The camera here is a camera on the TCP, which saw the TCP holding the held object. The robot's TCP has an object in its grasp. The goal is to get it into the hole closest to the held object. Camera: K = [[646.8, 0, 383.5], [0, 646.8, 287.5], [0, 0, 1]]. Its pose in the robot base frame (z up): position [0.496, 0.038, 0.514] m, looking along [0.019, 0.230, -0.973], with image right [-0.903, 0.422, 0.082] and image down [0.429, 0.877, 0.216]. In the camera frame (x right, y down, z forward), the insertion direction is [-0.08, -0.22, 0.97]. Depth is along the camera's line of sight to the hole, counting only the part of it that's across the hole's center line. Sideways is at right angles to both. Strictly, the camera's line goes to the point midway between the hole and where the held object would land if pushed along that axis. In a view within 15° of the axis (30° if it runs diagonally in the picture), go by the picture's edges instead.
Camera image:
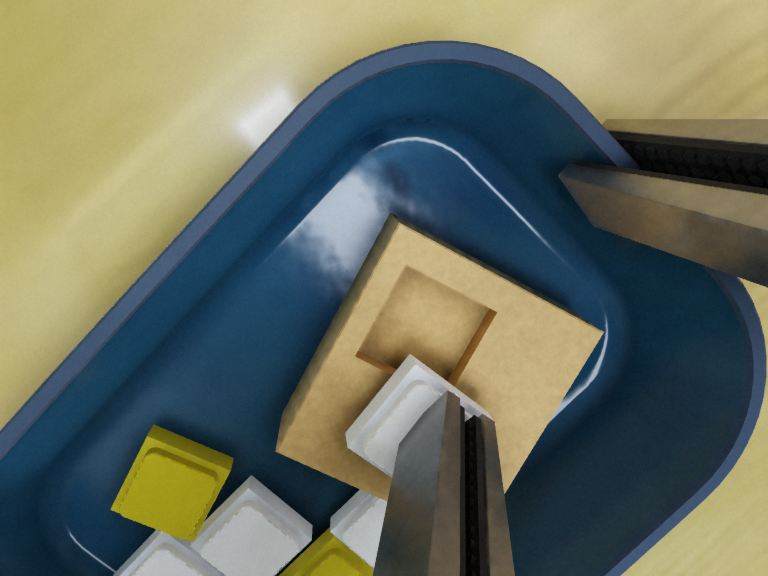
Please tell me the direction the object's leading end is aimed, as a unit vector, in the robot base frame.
[0.04, -0.02, -1.00]
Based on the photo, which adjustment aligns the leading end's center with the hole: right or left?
Right
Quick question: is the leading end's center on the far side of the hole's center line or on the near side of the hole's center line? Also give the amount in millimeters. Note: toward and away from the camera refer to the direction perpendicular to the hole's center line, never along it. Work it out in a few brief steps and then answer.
Leading end at [416, 421], hole at [426, 334]
Gap along the axis ≈ 10.4 mm
Pushed straight in, it lands at [412, 408]
Its miss has a component of 63.9 px to the far side
Scale that way ≈ 2.98 px/mm
Offset = 63.9 / 2.98 = 21.4 mm
So: 21.4 mm to the far side
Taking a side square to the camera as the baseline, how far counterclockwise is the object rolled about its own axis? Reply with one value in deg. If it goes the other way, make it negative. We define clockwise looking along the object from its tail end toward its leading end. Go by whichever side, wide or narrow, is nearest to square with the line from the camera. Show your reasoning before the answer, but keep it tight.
Across its leading end, its midline runs from [384, 460] to [449, 382]
Square to the camera, that would run from [369, 442] to [464, 401]
So it's rolled about 29° counterclockwise
So: 29
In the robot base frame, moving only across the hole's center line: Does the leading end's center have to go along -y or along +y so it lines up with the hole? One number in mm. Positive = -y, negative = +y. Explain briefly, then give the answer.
Move right ≈ 12.6 mm, along [-1.00, 0.07, 0.00]
Move to the far side ≈ -21.4 mm, along [0.07, 1.00, 0.00]
y: 12.6 × 0.07 + -21.4 × 1.0 = -20.5 mm
So: 20.5
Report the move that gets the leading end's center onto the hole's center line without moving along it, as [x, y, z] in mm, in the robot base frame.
[-14.0, -20.5, 0.0]
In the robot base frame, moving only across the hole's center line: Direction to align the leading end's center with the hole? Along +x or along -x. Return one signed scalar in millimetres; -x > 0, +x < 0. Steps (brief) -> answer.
Move right ≈ 12.6 mm, along [-1.00, 0.07, 0.00]
Move to the far side ≈ -21.4 mm, along [0.07, 1.00, 0.00]
x: 12.6 × -1.0 + -21.4 × 0.07 = -14.1 mm
So: 14.1
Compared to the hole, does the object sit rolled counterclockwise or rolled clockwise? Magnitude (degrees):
10 deg clockwise
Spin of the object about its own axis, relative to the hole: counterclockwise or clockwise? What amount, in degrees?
10 deg clockwise
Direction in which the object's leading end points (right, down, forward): [-0.12, -0.21, 0.97]
